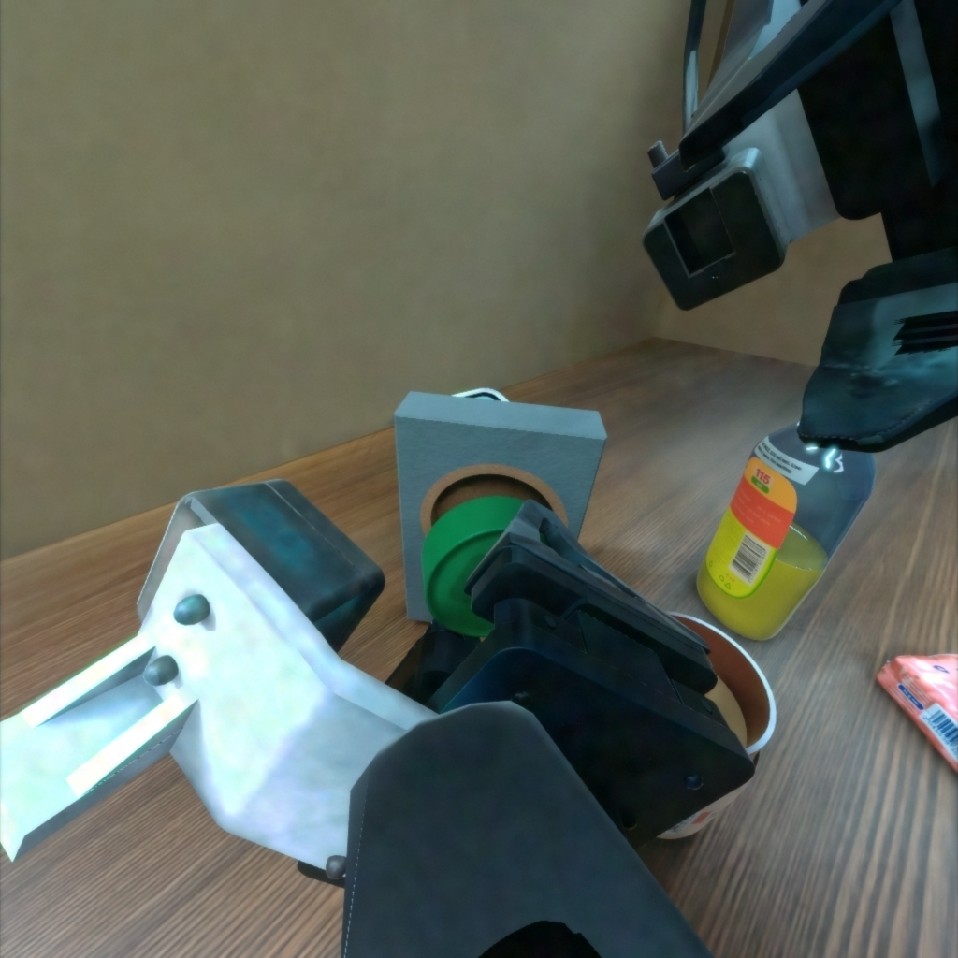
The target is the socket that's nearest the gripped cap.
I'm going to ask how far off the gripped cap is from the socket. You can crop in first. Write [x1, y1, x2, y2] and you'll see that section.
[360, 420, 630, 690]
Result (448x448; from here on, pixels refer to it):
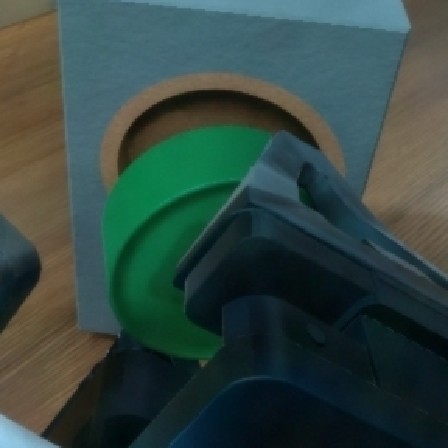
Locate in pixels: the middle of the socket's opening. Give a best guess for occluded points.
(220, 176)
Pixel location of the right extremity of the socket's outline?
(324, 191)
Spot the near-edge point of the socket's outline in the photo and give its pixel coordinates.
(231, 90)
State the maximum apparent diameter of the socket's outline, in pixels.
210 px
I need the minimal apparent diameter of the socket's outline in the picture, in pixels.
159 px
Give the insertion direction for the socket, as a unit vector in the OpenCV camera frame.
[0.12, -0.55, 0.83]
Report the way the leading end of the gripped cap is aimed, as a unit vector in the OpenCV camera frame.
[-0.17, -0.48, 0.86]
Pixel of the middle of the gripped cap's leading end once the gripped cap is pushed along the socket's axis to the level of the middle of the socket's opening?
(219, 177)
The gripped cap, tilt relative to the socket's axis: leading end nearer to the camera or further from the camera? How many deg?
Further, 6 degrees
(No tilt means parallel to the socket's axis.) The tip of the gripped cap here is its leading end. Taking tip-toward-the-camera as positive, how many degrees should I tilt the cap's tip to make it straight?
6 degrees
